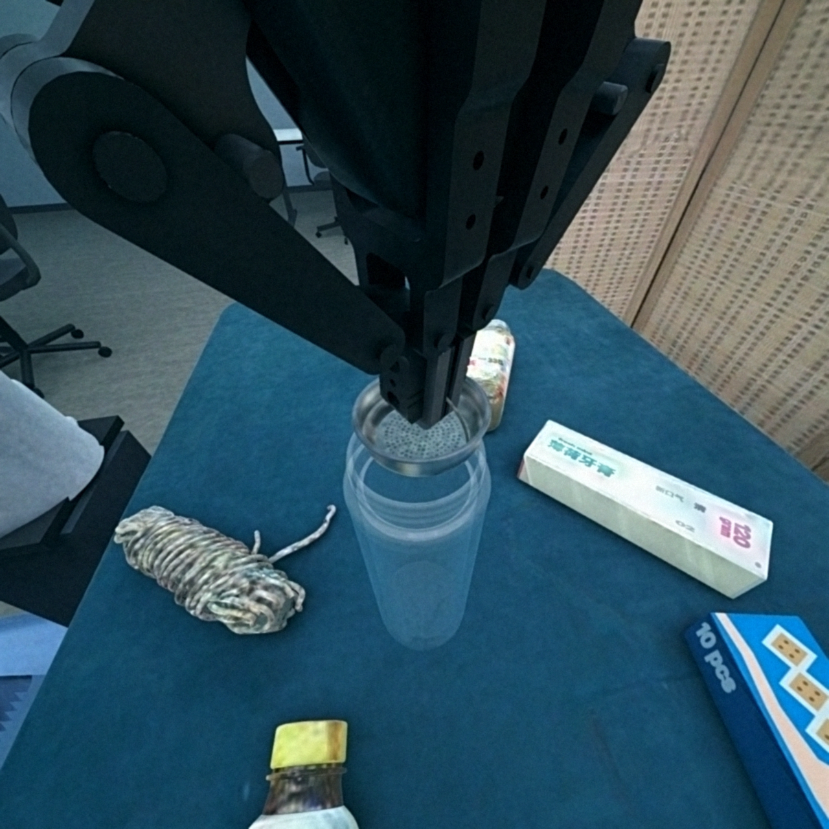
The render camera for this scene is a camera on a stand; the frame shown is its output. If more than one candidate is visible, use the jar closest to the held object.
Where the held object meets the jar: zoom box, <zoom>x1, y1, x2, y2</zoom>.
<zoom>290, 300, 570, 580</zoom>
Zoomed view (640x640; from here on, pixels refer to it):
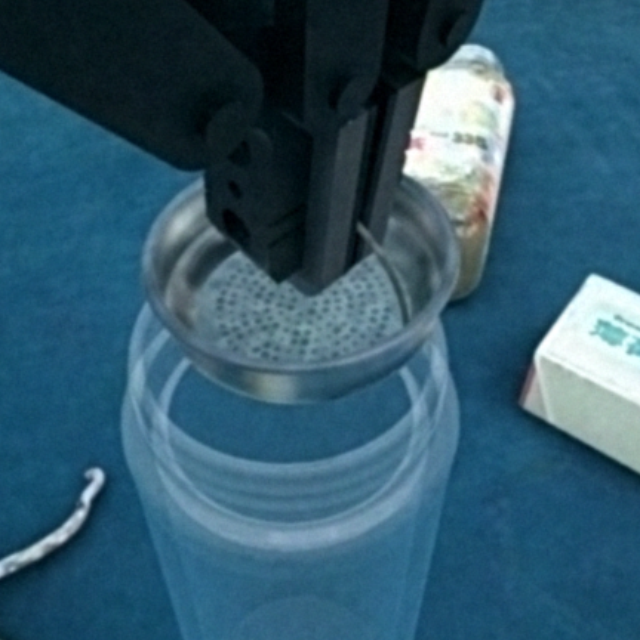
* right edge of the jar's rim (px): (432, 330)
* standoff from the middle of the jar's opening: 8 mm
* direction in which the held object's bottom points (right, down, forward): [0.07, 0.71, 0.70]
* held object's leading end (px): (302, 306)
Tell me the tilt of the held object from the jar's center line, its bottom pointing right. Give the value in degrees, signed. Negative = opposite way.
2.1
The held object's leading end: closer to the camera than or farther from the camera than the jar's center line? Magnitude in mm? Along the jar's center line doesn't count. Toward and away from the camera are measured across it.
0 mm
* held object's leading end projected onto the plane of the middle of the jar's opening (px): (303, 336)
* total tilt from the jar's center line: 2.2°
